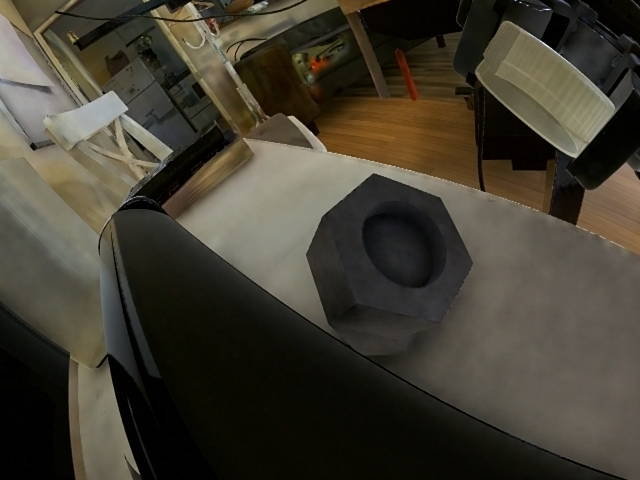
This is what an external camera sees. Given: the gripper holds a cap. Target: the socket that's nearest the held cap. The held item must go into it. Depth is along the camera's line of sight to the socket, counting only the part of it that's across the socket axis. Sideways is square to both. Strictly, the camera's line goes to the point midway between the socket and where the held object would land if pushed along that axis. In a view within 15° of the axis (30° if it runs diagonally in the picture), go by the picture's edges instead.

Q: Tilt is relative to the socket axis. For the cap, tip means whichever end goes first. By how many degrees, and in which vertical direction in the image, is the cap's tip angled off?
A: 5° down
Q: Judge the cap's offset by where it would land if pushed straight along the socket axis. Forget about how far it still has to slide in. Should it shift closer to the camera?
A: Yes
